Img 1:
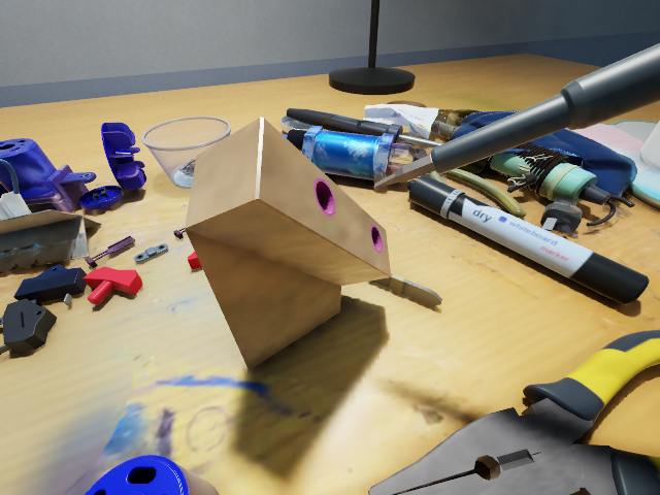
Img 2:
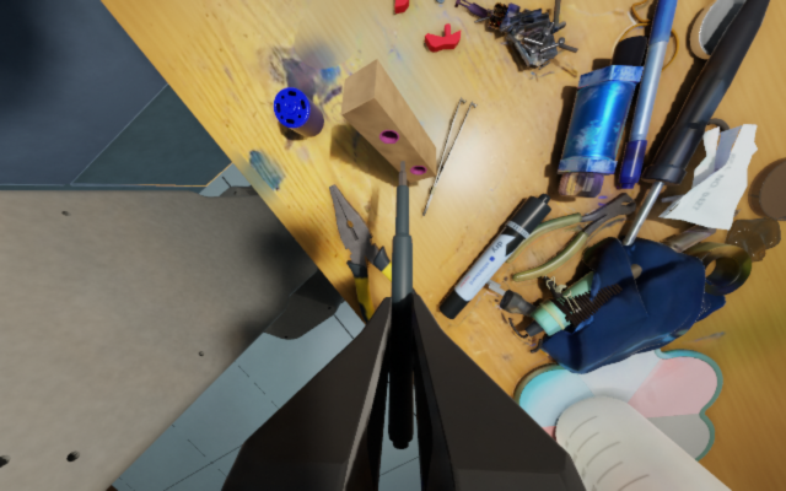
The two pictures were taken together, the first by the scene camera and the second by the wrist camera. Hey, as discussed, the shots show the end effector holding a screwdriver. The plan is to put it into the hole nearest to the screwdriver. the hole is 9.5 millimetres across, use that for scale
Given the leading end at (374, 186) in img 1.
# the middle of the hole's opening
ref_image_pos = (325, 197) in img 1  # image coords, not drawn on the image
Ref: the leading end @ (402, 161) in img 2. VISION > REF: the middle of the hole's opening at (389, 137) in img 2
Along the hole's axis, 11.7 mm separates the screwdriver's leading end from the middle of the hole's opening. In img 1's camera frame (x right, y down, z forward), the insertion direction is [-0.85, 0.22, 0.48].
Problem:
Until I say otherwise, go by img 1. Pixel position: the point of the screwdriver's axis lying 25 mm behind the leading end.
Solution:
(464, 150)
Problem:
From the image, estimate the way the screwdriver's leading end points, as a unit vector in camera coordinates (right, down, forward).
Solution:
[-0.84, 0.26, 0.48]
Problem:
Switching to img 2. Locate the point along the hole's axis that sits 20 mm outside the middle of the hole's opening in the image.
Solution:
(387, 167)
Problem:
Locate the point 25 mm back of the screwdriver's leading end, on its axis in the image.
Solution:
(402, 200)
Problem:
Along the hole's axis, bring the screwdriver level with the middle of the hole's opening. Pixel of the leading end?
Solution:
(403, 144)
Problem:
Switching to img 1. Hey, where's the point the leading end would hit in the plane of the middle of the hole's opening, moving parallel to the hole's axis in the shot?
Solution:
(340, 198)
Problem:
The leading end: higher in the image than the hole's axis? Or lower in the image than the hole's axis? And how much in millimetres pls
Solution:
2 mm lower
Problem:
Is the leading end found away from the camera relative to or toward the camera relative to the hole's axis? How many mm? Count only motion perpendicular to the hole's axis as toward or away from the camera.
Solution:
10 mm away
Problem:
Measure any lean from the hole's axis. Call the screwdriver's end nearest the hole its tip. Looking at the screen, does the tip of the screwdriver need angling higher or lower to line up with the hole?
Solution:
Higher
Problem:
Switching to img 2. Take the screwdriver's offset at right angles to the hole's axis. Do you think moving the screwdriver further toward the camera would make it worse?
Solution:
No
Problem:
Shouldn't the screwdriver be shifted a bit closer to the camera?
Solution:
Yes
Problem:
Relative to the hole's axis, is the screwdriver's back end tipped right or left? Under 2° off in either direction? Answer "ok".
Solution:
ok
